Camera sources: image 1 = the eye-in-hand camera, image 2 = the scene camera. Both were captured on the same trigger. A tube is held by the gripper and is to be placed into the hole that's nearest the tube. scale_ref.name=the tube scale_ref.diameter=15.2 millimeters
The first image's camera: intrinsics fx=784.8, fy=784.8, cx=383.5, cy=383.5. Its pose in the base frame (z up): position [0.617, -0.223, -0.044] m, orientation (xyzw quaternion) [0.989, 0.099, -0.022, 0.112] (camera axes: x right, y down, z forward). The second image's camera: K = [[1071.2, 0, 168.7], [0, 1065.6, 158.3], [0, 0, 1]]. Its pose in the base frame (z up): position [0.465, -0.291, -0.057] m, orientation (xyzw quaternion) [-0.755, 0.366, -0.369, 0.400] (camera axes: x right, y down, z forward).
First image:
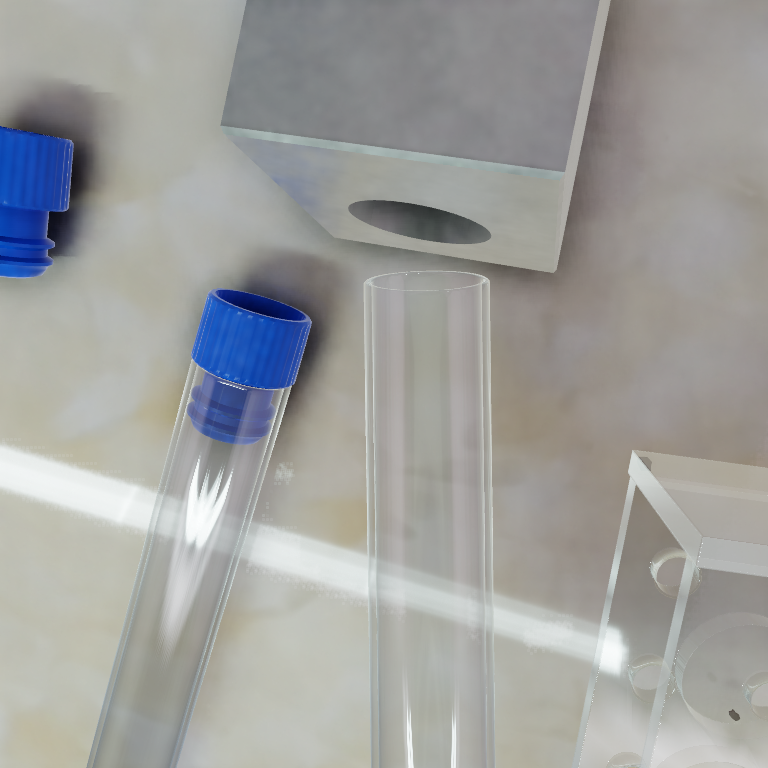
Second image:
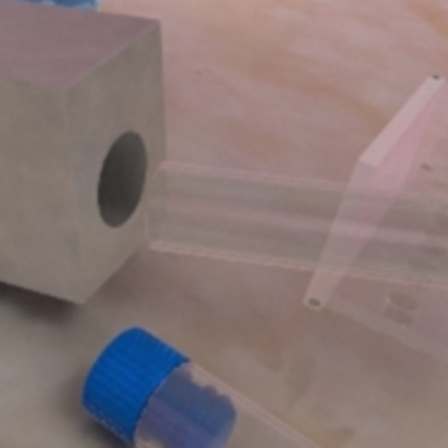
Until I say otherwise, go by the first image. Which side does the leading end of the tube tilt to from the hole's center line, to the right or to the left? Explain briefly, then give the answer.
Leading end at (426, 281)
50 mm back along its center line: (432, 699)
If it were straight, that would be at (343, 689)
The difference has a component of 88.8 px to the right
At about 8.38 px/mm, that's 88.8 / 8.38 = 10.6 mm
Its rear end leans asin(10.6 / 50) = 12° that way, so its leading end points to the left
=> Left
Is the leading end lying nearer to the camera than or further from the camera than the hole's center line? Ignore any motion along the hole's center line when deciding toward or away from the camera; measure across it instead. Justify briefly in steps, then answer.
The first image: leading end at (426, 281), hole at (419, 223)
The second image: leading end at (158, 204), hole at (123, 179)
Let g be the gap along the axis, d the offset away from the first image's camera, and s the offset to the right in the first image
s ≈ 2.2 mm
In the first image it looks 6.6 mm out along the axis: 0.97 g + 0.22 d = 6.6
In the second image it looks 3.0 mm across the axis (down is positive): 0.93 d - 0.37 s = 3.0
Solving: g = 5.9 mm, d = 4.1 mm
=> Further
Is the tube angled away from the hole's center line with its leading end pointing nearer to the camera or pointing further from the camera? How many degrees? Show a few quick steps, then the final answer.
If it were straight, the tube would be seen about 81° from end-on
It's seen about 81° from end-on
Its rear end leans 81 - 81 = 0°
=> 0 deg
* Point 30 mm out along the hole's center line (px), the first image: (367, 477)
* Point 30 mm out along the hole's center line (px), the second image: (287, 215)
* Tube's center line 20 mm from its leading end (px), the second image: (273, 220)
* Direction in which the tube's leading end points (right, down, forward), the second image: [-0.96, -0.12, 0.24]
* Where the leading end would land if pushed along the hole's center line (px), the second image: (128, 198)
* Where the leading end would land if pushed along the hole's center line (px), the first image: (435, 234)
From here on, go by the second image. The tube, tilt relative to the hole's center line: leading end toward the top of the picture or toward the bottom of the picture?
Down
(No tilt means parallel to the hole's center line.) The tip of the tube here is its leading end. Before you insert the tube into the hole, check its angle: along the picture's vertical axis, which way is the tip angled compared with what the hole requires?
Down
